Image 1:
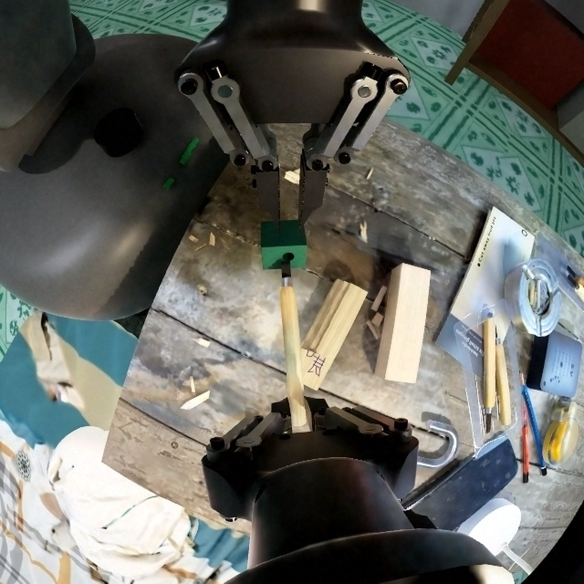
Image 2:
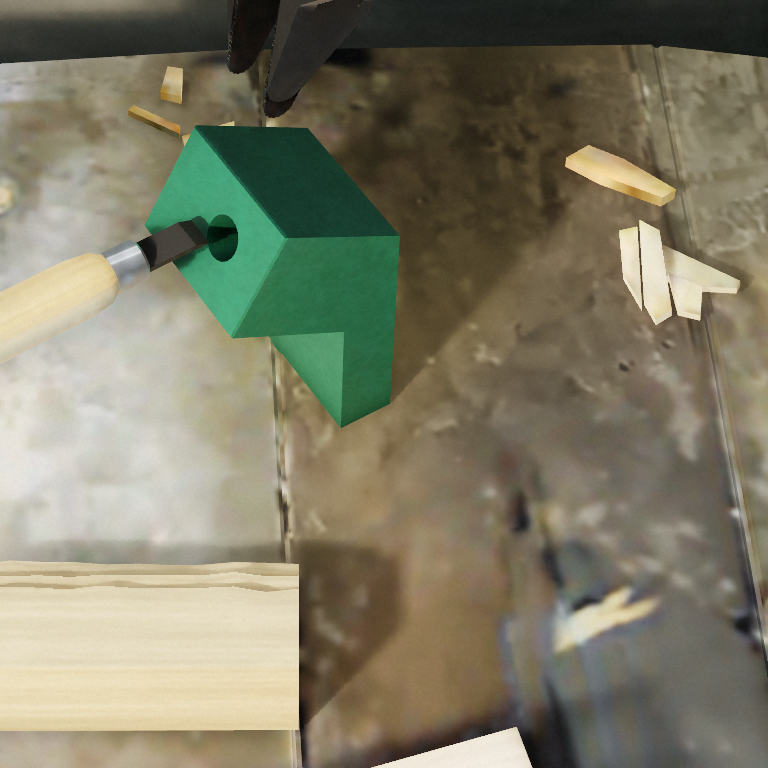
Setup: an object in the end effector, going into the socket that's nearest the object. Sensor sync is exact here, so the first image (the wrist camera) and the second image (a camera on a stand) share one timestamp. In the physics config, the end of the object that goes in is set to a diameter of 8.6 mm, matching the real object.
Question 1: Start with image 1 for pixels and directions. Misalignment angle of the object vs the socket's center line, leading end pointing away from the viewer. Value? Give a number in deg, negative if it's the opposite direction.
-31

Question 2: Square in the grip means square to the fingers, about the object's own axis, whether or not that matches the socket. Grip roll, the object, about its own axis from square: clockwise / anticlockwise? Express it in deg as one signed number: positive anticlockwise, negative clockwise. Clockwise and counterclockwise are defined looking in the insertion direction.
+1

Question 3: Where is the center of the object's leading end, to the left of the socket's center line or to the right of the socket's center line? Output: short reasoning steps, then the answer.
Leading end at [285, 260], socket at [288, 256]
Gap along the axis ≈ 3.9 mm
Pushed straight in, it lands at [285, 257]
Its miss has a component of 3.3 px to the left
Scale that way ≈ 1.29 px/mm
Offset = 3.3 / 1.29 = 2.6 mm
Answer: left
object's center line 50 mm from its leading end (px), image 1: [290, 325]
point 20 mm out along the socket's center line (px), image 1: [290, 276]
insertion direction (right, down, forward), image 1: [-0.07, -0.79, 0.61]
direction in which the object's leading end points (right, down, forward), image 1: [-0.08, -0.99, 0.10]
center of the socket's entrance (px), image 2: [222, 238]
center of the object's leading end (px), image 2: [200, 230]
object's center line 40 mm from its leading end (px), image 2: [20, 319]
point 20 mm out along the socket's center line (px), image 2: [142, 239]
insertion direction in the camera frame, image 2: [0.71, -0.06, 0.70]
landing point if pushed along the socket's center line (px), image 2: [215, 230]
